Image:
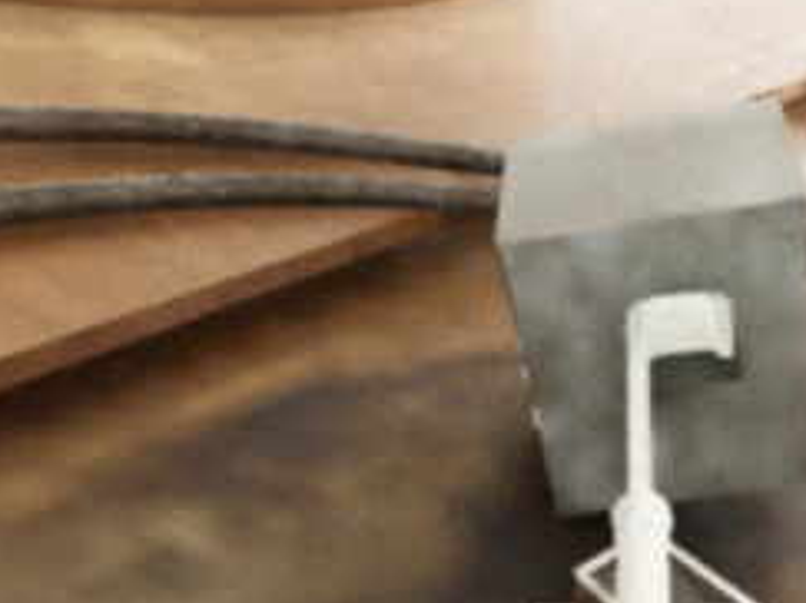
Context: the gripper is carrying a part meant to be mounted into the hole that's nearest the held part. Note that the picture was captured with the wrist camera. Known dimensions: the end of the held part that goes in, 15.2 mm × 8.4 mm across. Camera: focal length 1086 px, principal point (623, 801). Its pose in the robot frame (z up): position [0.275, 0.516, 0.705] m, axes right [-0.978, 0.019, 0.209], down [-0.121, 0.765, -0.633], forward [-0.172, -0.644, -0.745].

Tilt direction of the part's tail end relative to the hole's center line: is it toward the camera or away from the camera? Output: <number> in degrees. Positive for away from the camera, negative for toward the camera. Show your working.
If it were straight, the part would be seen about 26° from end-on
It's seen about 18° from end-on
Its tail end leans 26 - 18 = 8° toward the camera, so its leading end points away from the camera
Final answer: -8

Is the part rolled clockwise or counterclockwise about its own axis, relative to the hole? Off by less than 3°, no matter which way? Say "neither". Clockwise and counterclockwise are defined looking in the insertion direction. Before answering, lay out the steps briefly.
Across its leading end, its midline runs from (640, 326) to (719, 316)
Matched to the hole, that would run from (640, 327) to (719, 315)
So it's rolled about 1° clockwise
Final answer: neither

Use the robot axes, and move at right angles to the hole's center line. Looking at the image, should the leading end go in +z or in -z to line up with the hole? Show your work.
Move right ≈ 0.2 mm, along [-0.94, 0.00, 0.35]
Move away from the camera ≈ 6.5 mm, along [-0.35, 0.00, -0.94]
z: 0.2 × 0.35 + 6.5 × -0.94 = -6.0 mm
Final answer: -z

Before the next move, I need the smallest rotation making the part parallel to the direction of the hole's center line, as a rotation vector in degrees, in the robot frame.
[-8, 0, 3]

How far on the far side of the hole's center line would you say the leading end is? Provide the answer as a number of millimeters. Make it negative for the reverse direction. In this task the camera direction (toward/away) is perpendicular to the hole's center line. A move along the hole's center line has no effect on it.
-6.5

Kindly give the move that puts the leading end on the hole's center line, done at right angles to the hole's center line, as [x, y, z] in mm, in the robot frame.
[-2.5, 0.0, -6.0]

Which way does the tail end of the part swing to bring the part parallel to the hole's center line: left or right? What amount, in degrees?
0°

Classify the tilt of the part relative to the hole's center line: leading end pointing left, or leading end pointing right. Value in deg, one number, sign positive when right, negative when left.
0

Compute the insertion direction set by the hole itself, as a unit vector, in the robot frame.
[0.00, -1.00, 0.00]
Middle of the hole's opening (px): (684, 352)
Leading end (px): (679, 321)
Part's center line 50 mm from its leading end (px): (693, 460)
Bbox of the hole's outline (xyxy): [620, 307, 744, 395]
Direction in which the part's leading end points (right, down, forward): [0.00, -0.66, 0.75]
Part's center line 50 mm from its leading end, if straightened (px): (700, 514)
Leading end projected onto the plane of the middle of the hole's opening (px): (678, 313)
